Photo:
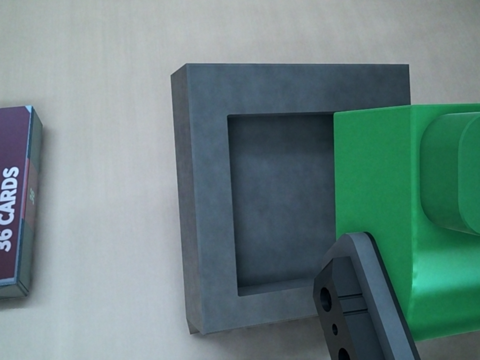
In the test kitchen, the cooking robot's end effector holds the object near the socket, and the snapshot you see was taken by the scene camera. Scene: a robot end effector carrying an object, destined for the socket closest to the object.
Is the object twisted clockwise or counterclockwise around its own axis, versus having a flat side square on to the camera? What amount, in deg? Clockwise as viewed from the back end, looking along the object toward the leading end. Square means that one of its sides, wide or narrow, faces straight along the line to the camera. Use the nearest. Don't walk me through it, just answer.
14 degrees counterclockwise

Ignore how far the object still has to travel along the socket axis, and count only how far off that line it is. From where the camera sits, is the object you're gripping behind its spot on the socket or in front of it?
Behind

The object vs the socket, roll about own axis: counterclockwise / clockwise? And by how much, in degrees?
0 degrees

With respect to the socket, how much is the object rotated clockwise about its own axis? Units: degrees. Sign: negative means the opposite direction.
0

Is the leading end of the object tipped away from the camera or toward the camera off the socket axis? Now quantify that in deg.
1 degree away

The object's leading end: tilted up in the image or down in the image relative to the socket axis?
up

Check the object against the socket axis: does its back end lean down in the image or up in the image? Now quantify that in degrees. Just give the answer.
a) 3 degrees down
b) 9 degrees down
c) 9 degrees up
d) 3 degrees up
a
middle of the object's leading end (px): (422,209)
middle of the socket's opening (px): (313,198)
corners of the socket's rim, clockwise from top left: (226,114), (382,109), (390,273), (237,297)
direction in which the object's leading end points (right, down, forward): [-0.32, -0.07, 0.95]
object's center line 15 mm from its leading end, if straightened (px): (455,212)
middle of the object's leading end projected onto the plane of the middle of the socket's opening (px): (359,202)
